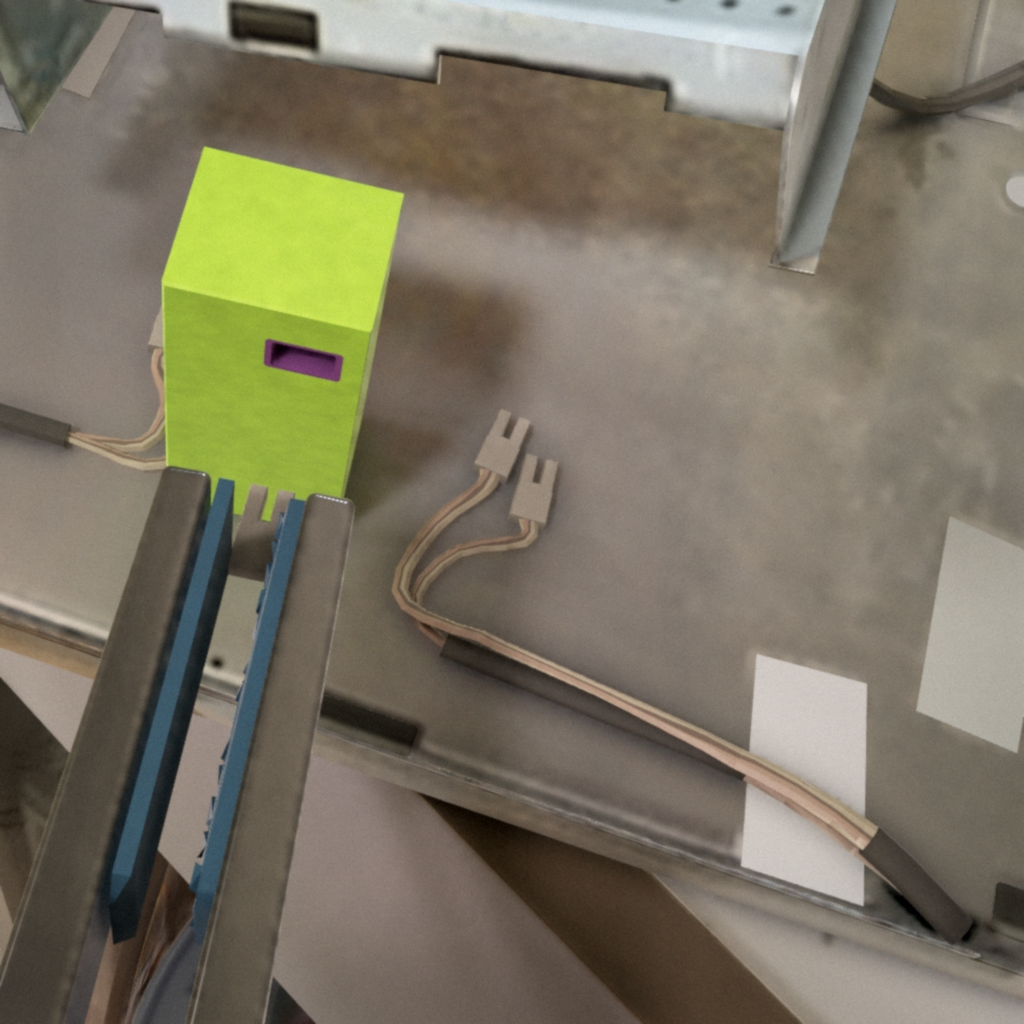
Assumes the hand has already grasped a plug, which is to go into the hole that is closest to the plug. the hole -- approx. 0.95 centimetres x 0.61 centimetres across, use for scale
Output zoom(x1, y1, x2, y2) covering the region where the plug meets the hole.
zoom(100, 220, 490, 610)
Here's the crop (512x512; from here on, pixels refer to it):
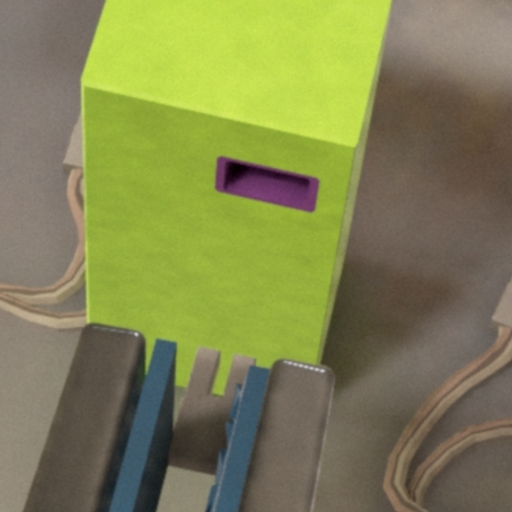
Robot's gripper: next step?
Tilt the plug's rear end 3° to the far side, pivoting on its leading end. Move the plug 0.22 cm to the far side. Then slide it straight in.
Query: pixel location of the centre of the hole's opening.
(266, 184)
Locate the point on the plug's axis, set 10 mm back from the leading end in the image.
(205, 439)
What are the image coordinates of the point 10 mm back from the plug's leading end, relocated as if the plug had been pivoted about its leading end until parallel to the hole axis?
(205, 442)
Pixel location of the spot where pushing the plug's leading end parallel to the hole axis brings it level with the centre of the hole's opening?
(273, 175)
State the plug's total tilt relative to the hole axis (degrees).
3
